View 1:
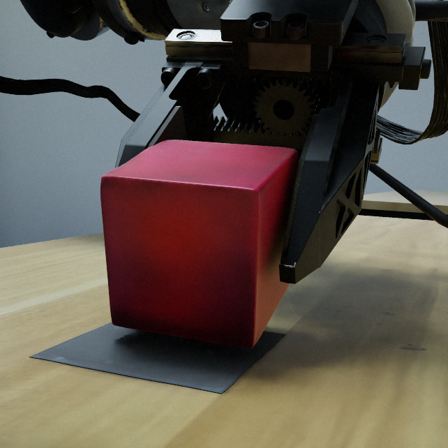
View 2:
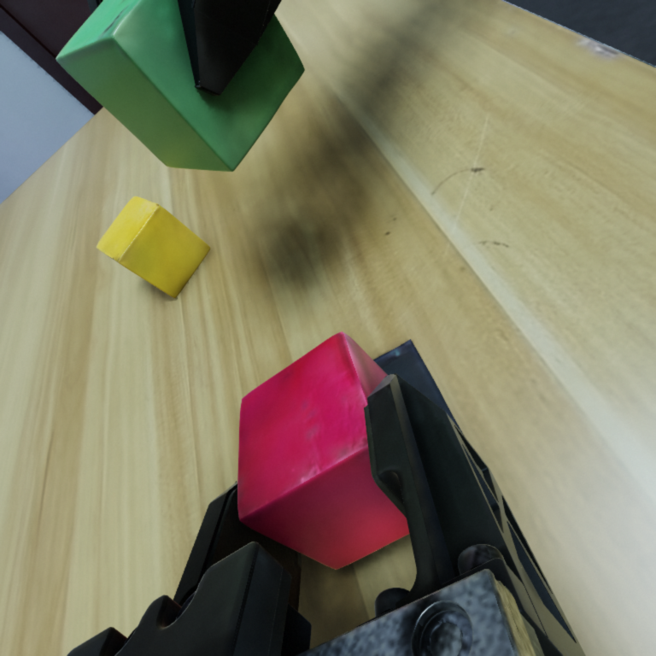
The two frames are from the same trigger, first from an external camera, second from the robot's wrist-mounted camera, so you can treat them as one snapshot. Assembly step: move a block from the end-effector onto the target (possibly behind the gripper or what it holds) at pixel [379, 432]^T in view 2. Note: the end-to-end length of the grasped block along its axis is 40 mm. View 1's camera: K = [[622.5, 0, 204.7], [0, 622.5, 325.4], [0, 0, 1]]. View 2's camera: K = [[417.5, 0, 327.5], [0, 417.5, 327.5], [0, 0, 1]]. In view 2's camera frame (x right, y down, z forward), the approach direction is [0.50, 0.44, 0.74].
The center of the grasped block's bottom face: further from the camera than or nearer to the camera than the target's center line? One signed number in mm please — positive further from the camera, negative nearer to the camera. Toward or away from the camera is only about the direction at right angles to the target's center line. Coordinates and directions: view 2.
-11
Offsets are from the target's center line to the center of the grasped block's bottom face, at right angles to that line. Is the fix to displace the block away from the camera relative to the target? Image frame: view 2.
Yes
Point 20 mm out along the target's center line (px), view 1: (172,268)
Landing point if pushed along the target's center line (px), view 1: (204,332)
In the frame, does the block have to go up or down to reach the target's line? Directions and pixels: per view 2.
It has to go up in the frame.
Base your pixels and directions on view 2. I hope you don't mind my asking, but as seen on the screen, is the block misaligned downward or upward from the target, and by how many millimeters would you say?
Downward, 13 mm
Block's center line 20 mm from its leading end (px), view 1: (204,236)
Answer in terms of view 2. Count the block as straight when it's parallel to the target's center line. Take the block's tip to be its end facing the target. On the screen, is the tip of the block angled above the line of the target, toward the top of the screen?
No
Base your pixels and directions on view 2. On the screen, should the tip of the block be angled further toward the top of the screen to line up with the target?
Yes
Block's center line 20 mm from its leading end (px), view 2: (341,449)
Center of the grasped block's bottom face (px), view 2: (378,478)
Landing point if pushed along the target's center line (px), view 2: (389,483)
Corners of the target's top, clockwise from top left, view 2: (301,400), (409,335), (488,476), (344,546)
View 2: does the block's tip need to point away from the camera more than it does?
yes
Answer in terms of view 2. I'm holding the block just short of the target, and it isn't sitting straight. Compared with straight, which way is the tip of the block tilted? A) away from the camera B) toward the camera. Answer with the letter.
B
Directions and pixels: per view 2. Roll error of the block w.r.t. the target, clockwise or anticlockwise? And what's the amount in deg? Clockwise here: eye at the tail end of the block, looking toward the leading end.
Anticlockwise, 1°
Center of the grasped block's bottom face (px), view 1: (206,304)
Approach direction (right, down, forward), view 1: [-0.05, 0.97, 0.25]
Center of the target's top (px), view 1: (169,344)
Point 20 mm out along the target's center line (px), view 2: (353,415)
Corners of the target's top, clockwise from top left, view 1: (24,358), (132,312), (287,334), (224,393)
